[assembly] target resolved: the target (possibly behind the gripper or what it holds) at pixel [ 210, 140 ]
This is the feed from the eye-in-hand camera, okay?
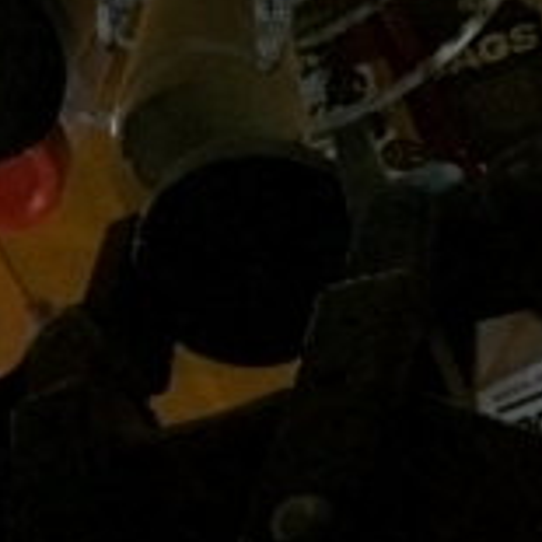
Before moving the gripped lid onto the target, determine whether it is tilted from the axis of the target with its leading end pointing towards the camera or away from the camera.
Away
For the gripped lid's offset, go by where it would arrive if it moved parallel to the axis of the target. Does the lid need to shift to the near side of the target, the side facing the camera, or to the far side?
near
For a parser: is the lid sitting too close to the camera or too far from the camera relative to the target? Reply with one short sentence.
It is too far from the camera.
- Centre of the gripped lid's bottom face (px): x=255, y=241
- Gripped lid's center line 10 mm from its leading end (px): x=255, y=265
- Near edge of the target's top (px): x=208, y=59
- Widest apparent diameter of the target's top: 174 px
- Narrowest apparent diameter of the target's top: 150 px
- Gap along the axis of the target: 22.4 mm
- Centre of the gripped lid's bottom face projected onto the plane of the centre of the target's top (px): x=253, y=182
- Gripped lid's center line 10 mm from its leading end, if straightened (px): x=257, y=272
